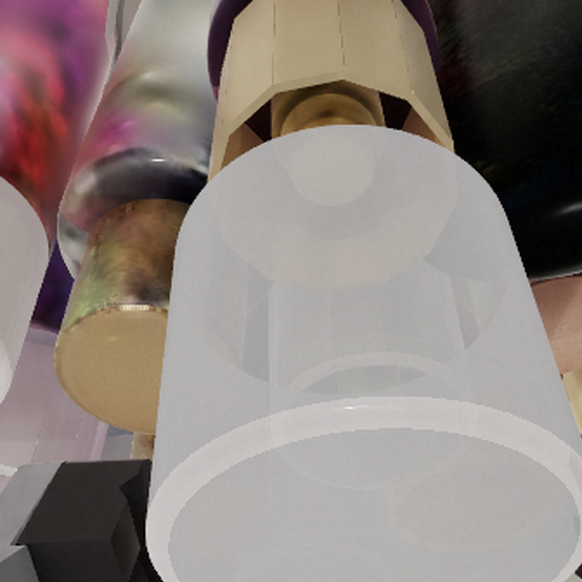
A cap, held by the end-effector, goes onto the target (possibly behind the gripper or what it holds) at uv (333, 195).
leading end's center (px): [344, 280]
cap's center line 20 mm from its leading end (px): [352, 380]
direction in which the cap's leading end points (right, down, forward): [-0.04, -0.76, 0.65]
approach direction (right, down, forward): [-0.03, -0.75, 0.66]
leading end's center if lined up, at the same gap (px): [340, 297]
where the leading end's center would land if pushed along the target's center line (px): [336, 179]
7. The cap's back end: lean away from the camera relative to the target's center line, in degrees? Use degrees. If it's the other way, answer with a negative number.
1
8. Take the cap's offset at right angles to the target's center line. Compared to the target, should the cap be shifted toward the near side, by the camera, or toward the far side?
Toward the far side, 3 mm.
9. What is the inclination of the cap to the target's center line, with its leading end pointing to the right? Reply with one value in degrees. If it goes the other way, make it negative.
-1
